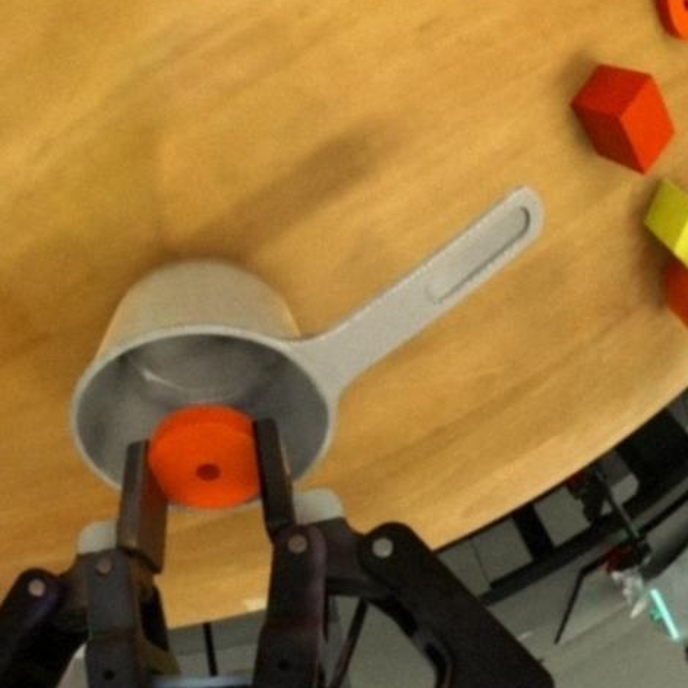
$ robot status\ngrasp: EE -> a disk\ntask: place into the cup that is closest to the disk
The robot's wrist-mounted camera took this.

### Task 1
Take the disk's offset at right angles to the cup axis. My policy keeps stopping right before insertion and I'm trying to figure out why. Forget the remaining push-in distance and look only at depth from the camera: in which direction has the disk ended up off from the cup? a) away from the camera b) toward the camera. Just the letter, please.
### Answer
a

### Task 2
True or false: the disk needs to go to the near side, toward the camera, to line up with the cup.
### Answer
True

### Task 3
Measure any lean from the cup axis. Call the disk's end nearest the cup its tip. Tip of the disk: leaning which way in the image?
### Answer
Right

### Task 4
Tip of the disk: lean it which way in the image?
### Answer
Left

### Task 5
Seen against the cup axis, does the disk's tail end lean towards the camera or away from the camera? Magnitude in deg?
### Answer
towards, 6.0°

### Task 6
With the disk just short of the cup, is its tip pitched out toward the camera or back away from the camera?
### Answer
Back away from the camera

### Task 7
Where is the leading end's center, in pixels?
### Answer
[207, 449]

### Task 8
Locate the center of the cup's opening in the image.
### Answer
[202, 438]

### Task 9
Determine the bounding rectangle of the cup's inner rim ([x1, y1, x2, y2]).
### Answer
[77, 334, 328, 509]

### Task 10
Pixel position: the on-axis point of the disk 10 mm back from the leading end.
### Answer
[207, 471]

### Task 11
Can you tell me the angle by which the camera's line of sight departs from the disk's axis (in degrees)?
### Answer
41.9°

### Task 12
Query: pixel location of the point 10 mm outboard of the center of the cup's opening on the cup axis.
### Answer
[202, 461]

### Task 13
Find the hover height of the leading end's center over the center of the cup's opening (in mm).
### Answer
4 mm

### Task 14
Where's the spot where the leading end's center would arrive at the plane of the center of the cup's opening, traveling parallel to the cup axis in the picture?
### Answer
[207, 440]
